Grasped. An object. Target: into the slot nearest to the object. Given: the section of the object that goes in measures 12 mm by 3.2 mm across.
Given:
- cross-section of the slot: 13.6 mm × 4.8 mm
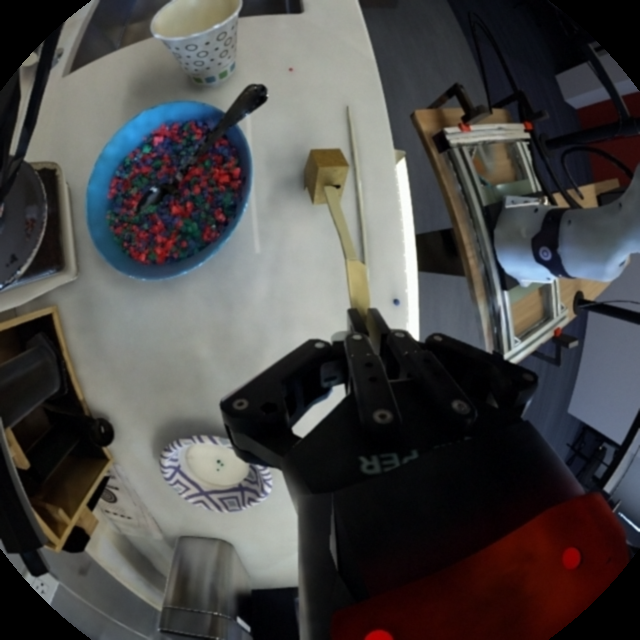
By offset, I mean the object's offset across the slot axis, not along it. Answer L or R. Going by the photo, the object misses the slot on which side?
L
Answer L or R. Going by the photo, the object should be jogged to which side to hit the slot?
R
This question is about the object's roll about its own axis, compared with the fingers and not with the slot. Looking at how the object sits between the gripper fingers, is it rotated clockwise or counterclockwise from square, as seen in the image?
Clockwise
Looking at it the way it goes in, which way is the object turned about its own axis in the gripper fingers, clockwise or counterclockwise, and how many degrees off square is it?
10° clockwise
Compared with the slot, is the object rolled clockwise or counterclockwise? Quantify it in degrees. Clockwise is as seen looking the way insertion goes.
5° clockwise
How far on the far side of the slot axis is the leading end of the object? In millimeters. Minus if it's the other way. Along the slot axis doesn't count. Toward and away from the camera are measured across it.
-4.8
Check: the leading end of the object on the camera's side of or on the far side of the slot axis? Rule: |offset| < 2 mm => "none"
Camera's side
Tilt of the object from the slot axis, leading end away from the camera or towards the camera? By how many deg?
5° away
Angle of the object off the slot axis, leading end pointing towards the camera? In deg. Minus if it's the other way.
-5
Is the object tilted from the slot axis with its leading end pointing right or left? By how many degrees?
5° right
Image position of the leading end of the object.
[328, 186]
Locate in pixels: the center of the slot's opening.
[333, 187]
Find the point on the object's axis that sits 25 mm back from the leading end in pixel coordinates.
[333, 205]
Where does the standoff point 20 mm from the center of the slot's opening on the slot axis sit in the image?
[339, 202]
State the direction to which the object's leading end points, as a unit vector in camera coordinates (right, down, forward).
[-0.13, -0.92, 0.37]
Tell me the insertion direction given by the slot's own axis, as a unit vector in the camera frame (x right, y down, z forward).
[-0.24, -0.92, 0.31]
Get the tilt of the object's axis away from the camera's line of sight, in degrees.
41
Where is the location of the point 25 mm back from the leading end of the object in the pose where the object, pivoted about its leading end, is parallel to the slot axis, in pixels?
[336, 205]
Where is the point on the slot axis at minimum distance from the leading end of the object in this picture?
[333, 188]
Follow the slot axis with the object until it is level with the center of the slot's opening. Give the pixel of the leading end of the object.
[328, 184]
